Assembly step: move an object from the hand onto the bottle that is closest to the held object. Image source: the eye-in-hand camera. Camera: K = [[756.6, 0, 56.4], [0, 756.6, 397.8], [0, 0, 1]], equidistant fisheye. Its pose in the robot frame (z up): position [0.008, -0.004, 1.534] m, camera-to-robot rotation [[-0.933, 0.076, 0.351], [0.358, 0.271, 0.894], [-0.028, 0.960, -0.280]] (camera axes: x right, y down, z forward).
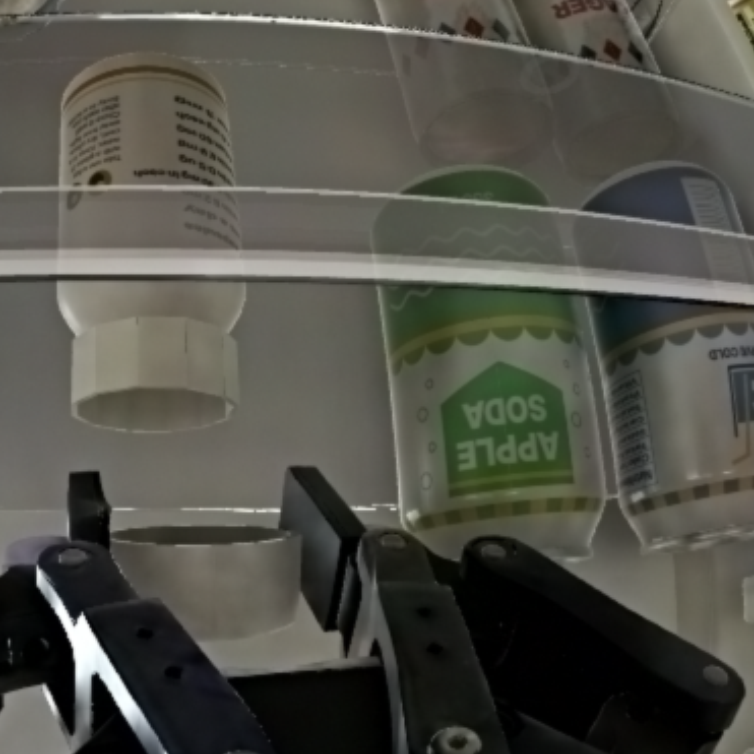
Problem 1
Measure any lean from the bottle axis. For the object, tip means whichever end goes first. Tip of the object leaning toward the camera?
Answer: Yes
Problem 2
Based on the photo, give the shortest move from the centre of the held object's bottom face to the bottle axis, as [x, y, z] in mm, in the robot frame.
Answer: [9.5, -1.2, 0.0]
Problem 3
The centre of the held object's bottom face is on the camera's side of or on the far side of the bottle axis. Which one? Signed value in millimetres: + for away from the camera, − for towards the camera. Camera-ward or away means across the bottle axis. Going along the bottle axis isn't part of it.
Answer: -0.9
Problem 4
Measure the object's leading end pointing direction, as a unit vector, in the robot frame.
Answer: [-0.04, -0.20, -0.98]
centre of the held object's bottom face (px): [198, 533]
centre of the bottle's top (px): [154, 412]
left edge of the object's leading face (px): [95, 534]
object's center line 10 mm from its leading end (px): [198, 579]
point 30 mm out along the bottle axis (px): [154, 546]
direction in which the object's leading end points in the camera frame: [0.00, -1.00, 0.08]
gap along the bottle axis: 27.4 mm
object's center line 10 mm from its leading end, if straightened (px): [198, 580]
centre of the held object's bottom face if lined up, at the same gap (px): [154, 534]
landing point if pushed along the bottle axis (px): [196, 410]
